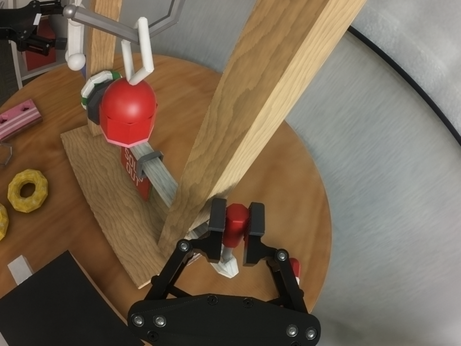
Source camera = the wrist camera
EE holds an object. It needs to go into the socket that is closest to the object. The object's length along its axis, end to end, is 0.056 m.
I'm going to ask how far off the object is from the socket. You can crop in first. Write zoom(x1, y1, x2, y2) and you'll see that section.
zoom(170, 200, 270, 300)
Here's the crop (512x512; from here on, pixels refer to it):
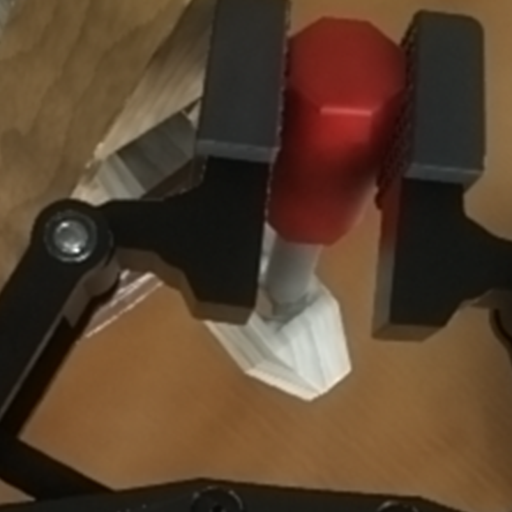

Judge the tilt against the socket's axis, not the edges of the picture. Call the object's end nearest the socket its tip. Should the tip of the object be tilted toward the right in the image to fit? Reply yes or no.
no

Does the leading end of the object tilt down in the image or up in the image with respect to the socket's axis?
down

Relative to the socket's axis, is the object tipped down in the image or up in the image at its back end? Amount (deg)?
9° up
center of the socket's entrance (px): (276,289)
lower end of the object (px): (282,295)

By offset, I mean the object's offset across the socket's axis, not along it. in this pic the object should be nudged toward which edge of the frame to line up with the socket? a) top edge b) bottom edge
a

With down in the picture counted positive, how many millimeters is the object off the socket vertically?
1 mm
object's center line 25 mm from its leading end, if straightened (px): (353,240)
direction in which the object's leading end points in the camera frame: [-0.14, 0.72, 0.68]
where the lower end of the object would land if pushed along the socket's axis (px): (279,297)
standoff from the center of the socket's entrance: 1 mm
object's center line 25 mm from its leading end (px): (306,208)
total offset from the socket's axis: 1 mm
